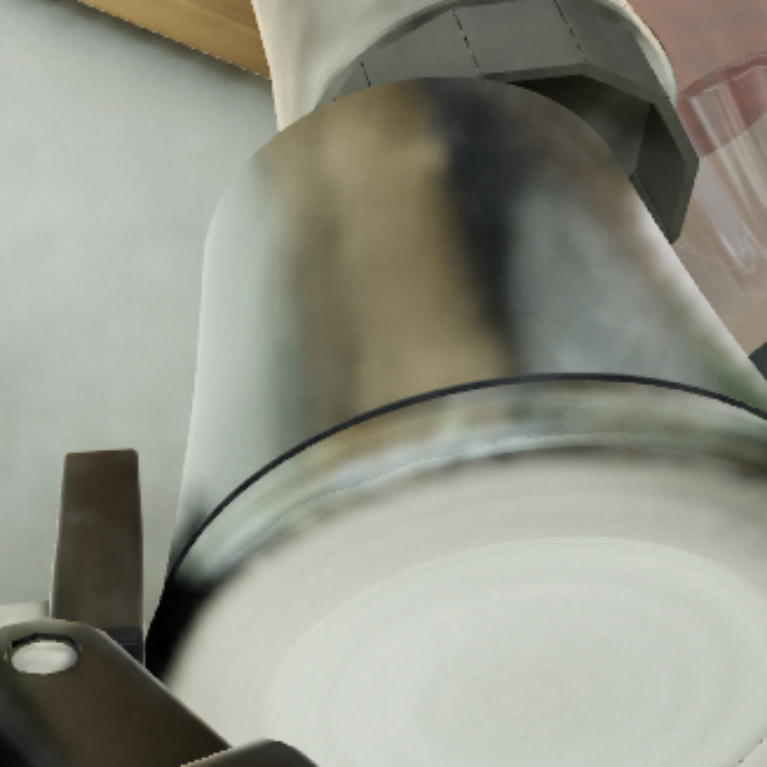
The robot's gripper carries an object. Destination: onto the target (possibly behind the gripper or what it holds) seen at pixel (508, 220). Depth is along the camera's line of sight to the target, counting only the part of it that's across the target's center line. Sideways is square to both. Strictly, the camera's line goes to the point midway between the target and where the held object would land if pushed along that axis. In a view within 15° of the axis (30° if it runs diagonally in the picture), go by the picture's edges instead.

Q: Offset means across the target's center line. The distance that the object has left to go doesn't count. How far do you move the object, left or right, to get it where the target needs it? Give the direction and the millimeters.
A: 11.1 mm right
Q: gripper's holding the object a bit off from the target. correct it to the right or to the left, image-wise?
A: to the right
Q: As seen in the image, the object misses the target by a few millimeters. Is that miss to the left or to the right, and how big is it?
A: To the left, 11.1 mm
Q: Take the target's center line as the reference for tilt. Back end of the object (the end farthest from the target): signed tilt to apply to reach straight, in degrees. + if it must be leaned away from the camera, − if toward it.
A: 5°
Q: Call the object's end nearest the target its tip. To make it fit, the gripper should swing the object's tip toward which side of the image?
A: Left
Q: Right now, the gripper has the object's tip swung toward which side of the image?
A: Right
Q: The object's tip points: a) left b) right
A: b
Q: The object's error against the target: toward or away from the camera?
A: Toward
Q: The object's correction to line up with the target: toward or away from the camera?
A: Away
